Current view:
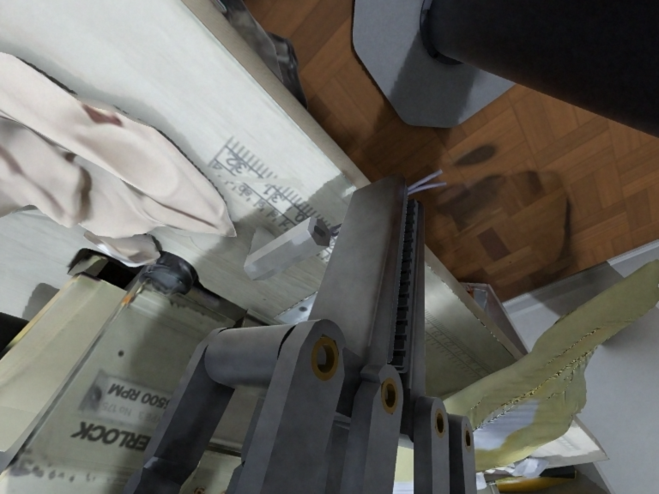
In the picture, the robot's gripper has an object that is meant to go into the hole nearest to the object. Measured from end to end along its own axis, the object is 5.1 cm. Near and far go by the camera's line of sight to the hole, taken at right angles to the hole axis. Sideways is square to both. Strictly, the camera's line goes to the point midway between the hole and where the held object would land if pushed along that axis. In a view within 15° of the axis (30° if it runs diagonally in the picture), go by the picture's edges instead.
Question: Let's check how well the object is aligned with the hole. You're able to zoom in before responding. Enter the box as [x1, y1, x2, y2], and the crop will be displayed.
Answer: [280, 180, 380, 280]
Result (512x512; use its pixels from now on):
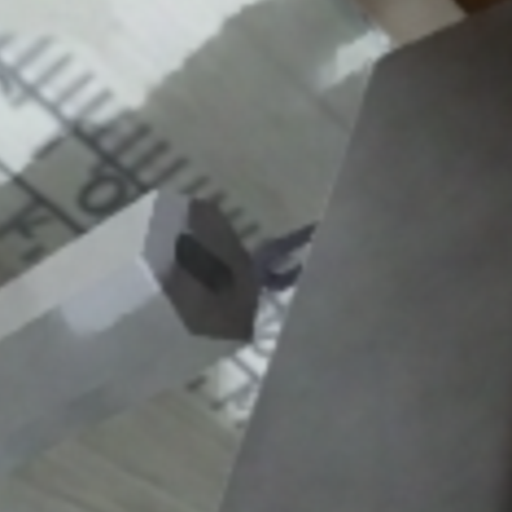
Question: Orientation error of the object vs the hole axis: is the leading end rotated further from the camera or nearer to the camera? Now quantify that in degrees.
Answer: 7° nearer
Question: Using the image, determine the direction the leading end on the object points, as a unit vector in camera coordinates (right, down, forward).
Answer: [-0.78, 0.40, 0.49]
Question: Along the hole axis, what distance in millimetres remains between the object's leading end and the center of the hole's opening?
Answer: 3.9 mm
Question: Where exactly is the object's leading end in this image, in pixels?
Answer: [257, 279]
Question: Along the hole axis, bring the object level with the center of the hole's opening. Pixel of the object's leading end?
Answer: [224, 297]
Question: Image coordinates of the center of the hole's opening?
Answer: [205, 266]
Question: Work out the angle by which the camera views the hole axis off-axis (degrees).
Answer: 54
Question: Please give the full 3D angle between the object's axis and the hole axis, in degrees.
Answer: 7
